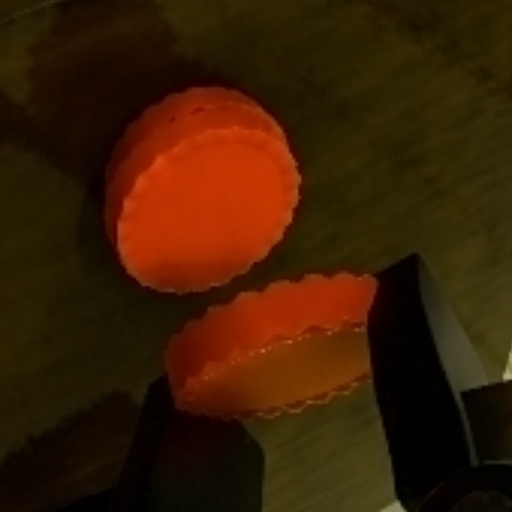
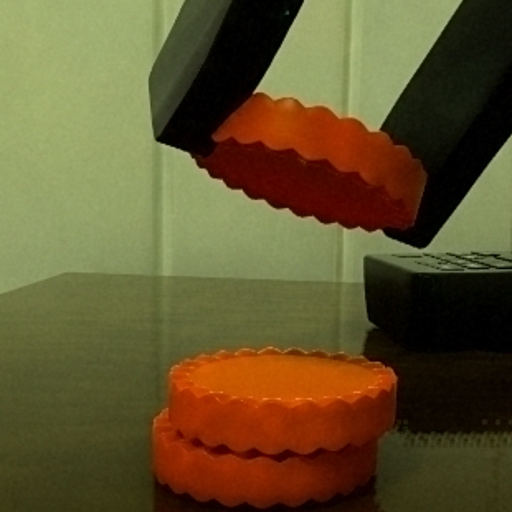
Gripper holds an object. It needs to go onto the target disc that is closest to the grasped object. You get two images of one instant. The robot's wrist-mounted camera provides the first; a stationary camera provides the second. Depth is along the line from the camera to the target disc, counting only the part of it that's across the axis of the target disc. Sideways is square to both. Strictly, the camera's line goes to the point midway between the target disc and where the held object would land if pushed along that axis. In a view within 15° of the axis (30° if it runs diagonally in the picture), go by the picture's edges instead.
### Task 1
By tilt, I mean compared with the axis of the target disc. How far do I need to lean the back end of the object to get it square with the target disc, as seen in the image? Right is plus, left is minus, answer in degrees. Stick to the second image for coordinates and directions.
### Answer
-15°

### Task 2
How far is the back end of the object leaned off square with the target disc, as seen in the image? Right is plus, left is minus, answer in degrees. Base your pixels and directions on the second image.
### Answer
15°

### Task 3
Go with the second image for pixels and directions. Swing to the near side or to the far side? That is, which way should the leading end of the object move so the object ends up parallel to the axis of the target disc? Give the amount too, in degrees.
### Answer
15° to the far side

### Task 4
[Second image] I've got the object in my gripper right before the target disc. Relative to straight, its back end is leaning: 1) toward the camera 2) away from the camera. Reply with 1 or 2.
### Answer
2

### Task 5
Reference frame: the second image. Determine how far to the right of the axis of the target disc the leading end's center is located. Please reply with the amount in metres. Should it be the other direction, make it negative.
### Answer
0.0017

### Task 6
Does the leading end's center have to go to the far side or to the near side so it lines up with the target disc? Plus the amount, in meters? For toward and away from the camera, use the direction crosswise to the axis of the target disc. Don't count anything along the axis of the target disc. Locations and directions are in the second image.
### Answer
0.0002 m to the near side

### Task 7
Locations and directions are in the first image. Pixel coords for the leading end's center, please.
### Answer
[281, 332]

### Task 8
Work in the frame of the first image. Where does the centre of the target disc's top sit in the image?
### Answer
[213, 217]

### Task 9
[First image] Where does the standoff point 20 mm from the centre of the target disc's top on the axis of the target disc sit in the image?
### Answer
[274, 300]

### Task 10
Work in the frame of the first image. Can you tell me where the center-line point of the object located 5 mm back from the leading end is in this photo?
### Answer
[292, 366]

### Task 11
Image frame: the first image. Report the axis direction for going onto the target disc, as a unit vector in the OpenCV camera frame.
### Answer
[-0.48, -0.56, 0.67]

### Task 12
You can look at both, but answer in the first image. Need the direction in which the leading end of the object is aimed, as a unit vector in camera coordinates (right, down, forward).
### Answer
[-0.26, -0.81, 0.52]

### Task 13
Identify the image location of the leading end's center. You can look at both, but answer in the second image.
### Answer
[302, 193]

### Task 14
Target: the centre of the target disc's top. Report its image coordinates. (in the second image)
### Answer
[285, 370]

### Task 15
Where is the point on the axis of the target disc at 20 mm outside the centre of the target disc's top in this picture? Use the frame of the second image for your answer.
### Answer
[288, 229]

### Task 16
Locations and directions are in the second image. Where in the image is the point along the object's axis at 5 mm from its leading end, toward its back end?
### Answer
[313, 159]

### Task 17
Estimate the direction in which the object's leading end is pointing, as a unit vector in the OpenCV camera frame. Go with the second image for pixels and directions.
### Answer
[-0.27, 0.95, -0.14]

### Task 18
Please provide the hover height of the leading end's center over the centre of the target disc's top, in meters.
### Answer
0.0250

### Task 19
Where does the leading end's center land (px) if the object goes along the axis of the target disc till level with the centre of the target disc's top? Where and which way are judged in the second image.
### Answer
[297, 370]

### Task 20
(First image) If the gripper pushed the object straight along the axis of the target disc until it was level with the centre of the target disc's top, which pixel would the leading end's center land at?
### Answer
[204, 223]

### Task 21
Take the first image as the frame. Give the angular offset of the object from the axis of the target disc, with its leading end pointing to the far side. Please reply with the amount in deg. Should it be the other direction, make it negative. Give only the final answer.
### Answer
-11

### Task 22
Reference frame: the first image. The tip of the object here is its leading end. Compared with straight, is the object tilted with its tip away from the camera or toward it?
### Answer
It's tilted with its tip toward the camera.
